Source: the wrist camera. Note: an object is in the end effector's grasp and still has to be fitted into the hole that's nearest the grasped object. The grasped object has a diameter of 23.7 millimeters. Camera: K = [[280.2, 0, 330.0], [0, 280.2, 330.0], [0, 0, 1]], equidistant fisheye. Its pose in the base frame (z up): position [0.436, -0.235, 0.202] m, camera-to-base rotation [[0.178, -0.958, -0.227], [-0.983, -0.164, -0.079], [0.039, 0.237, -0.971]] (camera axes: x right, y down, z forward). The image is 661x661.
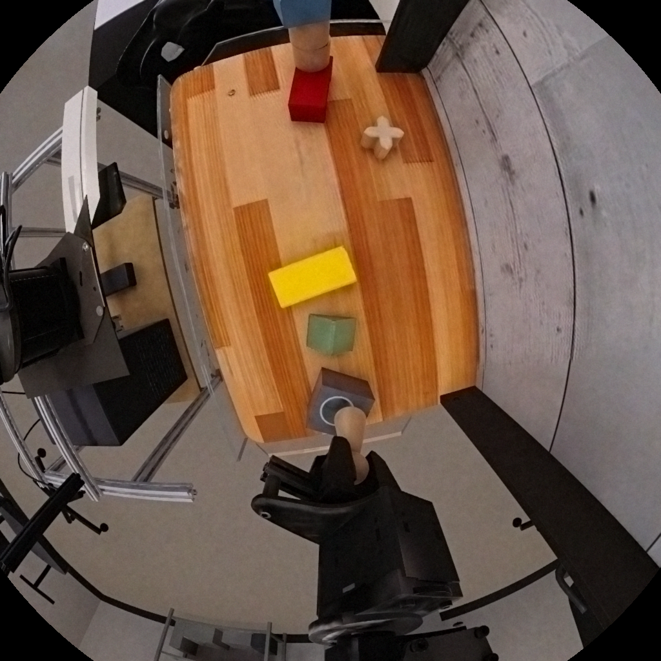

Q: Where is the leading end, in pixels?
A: [350, 419]

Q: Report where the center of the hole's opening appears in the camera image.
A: [337, 411]

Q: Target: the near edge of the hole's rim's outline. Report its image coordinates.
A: [335, 398]

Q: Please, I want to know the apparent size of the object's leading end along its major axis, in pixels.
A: 32 px

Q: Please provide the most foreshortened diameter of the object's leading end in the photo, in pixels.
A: 26 px

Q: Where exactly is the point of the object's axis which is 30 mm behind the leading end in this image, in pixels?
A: [351, 446]

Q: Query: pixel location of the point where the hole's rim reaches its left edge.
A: [322, 413]

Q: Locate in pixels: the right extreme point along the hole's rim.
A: [352, 409]

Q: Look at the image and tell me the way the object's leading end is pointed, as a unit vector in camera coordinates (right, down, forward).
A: [0.04, -0.30, 0.95]

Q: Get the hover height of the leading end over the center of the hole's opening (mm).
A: 18.2 mm

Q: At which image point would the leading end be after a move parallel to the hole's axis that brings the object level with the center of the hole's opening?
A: [347, 407]

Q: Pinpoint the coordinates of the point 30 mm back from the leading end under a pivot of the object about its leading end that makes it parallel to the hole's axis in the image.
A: [354, 443]

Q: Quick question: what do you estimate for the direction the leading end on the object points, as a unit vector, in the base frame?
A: [0.08, -0.06, -0.99]

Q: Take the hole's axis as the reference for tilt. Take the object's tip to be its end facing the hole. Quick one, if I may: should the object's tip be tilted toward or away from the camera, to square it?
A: Away

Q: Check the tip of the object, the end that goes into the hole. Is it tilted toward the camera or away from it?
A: Toward the camera

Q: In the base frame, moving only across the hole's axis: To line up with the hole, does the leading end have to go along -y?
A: no

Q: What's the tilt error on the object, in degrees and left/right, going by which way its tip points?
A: 5° right

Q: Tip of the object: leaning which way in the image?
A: Right

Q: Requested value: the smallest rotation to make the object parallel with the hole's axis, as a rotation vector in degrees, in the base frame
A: [4, 4, 0]

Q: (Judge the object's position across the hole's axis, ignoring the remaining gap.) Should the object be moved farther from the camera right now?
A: Yes

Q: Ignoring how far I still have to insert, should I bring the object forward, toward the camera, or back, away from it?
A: I should bring it back.

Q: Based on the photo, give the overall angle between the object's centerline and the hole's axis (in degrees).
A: 6°
